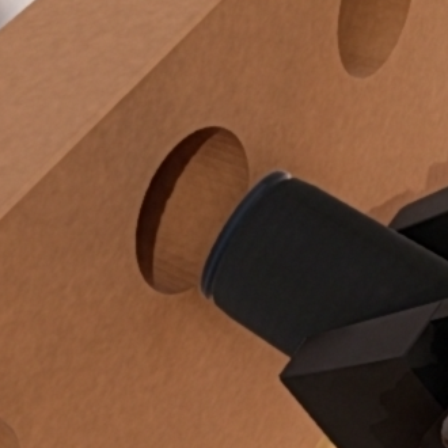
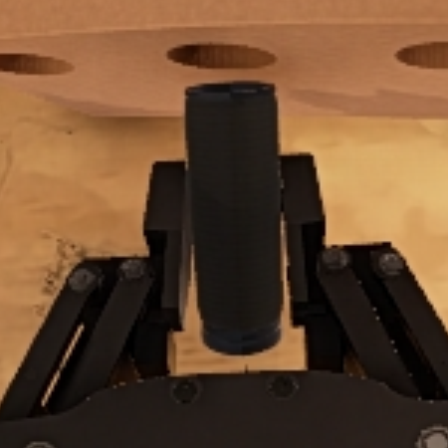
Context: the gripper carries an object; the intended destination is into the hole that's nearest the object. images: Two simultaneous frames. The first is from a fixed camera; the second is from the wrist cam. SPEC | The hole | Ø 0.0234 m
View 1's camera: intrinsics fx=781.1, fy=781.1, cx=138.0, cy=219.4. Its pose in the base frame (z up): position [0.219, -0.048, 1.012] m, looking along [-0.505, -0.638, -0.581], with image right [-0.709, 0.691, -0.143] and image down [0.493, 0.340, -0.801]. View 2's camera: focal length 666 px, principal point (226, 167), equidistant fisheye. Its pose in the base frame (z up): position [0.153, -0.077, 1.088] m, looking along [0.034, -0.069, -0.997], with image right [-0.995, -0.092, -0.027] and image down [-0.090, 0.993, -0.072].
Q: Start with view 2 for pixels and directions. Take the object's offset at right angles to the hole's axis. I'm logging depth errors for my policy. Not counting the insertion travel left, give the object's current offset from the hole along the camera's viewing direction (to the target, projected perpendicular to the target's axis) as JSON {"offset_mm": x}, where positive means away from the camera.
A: {"offset_mm": 2.4}

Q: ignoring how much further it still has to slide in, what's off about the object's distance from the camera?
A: it's too far

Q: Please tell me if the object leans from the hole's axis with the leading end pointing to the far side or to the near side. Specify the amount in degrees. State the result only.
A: near side, 18 deg

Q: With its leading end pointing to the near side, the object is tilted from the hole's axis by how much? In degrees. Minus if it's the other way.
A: 18

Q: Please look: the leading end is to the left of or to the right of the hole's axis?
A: right

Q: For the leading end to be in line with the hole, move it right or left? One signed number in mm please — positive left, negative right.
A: 2.1
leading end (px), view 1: (242, 233)
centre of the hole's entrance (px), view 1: (196, 212)
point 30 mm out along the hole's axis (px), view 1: (408, 297)
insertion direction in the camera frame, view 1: [-0.72, -0.32, 0.61]
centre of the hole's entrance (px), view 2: (221, 57)
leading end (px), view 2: (229, 87)
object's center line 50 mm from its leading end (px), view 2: (240, 302)
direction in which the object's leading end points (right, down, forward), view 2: [-0.05, -0.97, -0.24]
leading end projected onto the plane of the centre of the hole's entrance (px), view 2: (231, 60)
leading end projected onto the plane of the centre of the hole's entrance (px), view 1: (207, 219)

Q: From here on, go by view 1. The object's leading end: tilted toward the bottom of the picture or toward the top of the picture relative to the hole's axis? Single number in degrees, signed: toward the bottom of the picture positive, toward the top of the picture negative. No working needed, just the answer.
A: -10

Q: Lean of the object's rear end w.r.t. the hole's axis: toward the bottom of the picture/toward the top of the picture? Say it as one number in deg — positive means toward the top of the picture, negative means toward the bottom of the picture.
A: -10
